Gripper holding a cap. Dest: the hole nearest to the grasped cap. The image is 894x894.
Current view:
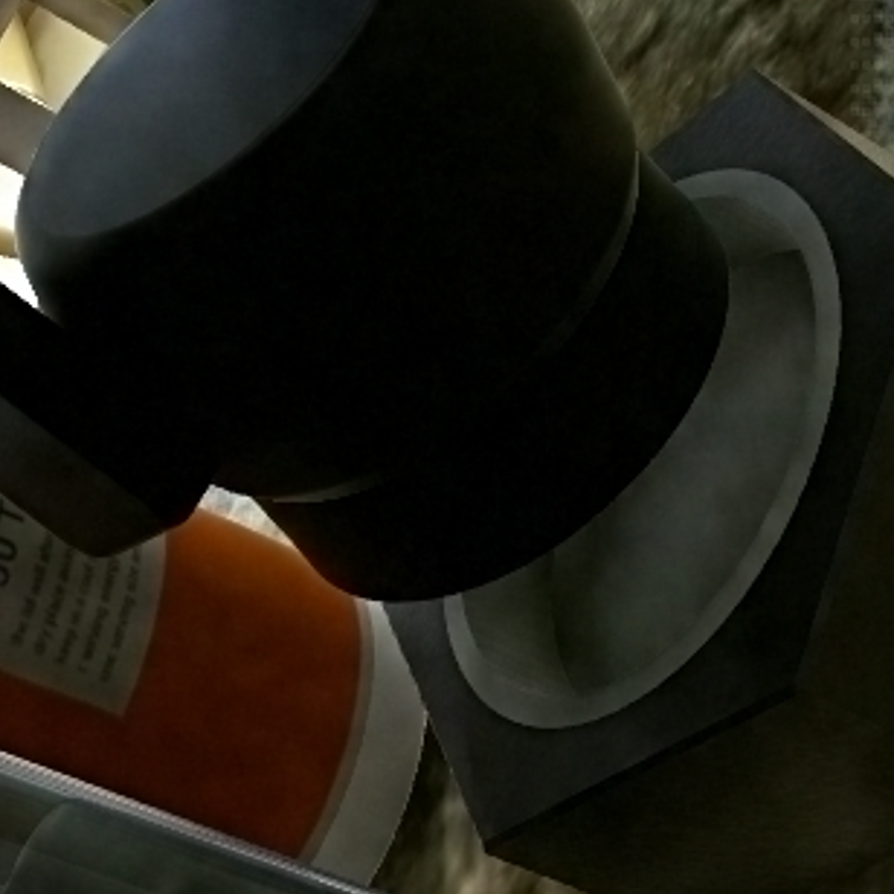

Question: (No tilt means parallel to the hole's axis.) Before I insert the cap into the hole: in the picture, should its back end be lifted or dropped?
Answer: Dropped
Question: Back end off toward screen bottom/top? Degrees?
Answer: Toward screen top, 17°
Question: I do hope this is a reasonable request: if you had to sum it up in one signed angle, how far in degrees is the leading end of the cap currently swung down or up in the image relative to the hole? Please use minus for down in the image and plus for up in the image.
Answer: -17°
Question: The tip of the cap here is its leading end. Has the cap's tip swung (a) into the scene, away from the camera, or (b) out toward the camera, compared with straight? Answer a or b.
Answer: a
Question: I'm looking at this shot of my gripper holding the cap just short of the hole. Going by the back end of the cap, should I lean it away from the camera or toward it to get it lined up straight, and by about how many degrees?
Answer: Away from the camera, 7°
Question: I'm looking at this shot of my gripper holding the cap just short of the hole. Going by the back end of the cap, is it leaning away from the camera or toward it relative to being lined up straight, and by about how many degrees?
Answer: Toward the camera, 7°
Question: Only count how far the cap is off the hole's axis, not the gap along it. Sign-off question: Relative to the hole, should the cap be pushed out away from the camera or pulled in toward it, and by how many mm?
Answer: In toward the camera, 3.3 mm
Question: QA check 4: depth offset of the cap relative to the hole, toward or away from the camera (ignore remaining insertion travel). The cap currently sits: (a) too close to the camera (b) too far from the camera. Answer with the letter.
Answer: b
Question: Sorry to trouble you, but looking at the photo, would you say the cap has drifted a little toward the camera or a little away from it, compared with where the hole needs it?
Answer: away
